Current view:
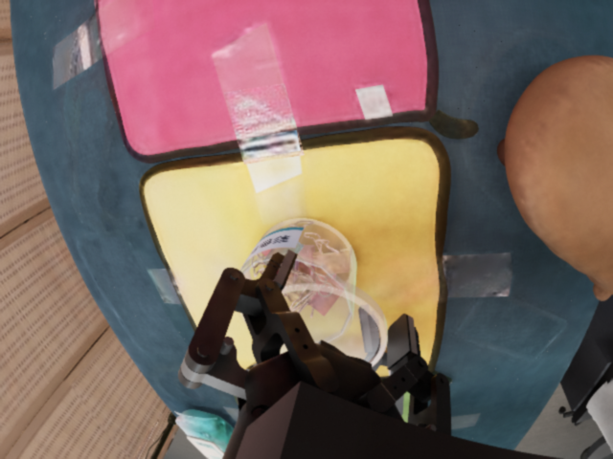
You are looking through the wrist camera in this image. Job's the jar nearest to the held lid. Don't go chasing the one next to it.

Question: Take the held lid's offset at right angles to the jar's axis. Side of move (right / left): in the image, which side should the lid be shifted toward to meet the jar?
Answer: Left

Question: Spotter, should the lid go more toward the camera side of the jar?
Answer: Yes

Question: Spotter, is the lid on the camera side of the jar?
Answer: No

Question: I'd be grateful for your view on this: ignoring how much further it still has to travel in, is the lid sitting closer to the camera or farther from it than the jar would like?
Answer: farther
